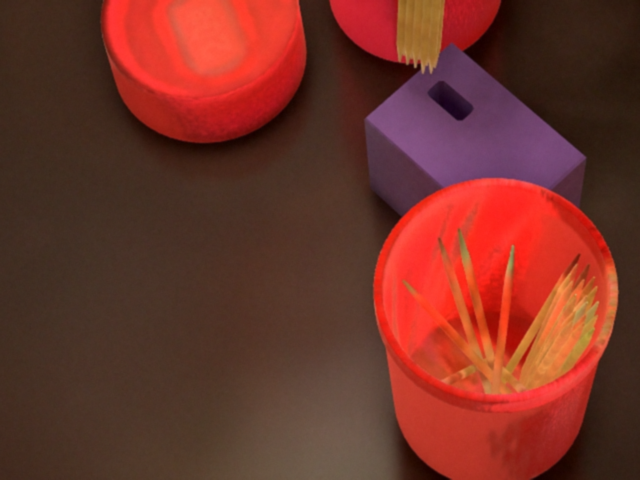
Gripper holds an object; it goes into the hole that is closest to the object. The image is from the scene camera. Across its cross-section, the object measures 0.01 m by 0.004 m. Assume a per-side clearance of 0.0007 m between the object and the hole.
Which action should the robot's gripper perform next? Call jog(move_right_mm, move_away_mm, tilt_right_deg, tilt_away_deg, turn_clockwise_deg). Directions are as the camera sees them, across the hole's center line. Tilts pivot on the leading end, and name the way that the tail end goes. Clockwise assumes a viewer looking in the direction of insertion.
jog(7.7, -4.0, -3, -3, 17)
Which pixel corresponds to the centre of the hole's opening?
(450, 100)
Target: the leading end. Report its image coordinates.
(417, 66)
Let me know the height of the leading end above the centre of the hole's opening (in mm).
9.7
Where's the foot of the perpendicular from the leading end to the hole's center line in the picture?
(450, 80)
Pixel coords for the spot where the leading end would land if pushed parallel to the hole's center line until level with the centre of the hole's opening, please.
(417, 86)
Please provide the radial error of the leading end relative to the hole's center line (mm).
8.7
